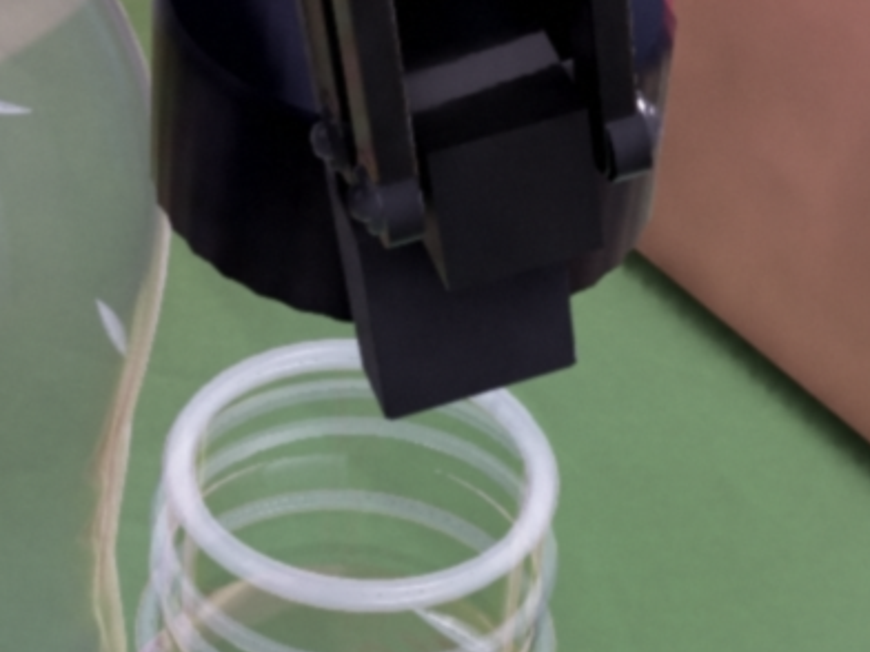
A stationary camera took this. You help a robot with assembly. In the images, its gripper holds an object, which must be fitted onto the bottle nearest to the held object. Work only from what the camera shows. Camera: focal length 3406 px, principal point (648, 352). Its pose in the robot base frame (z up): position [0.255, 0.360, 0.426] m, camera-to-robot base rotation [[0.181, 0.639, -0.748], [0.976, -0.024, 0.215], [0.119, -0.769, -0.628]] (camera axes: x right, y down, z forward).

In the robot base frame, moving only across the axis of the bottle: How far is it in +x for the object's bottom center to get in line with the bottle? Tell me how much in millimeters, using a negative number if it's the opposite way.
2.1
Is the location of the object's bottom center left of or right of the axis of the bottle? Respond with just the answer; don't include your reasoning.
right
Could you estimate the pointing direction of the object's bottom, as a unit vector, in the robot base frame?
[0.00, 0.02, -1.00]
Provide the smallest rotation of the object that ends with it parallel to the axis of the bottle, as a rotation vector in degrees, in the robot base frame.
[-1, 0, 0]
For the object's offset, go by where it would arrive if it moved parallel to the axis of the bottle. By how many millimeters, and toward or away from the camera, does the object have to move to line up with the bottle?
2.3 mm toward the camera.
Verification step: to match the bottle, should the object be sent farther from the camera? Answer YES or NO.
NO
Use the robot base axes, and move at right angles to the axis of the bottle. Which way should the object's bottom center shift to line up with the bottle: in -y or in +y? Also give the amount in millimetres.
1.7 mm -y
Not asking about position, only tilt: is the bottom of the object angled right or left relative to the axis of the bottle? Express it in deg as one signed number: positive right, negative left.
1
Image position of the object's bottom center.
(404, 170)
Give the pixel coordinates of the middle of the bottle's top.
(362, 459)
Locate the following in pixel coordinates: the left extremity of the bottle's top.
(163, 442)
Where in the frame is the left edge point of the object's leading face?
(151, 150)
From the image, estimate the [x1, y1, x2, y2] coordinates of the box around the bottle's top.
[164, 335, 560, 596]
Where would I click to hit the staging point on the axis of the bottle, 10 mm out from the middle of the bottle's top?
(370, 369)
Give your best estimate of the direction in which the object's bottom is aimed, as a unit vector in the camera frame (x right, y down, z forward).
[-0.10, 0.77, 0.63]
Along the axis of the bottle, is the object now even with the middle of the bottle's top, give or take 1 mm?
no
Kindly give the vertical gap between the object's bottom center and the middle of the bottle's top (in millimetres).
28.9
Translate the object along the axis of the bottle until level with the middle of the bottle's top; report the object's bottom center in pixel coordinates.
(379, 443)
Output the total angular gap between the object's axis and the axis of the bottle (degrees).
1
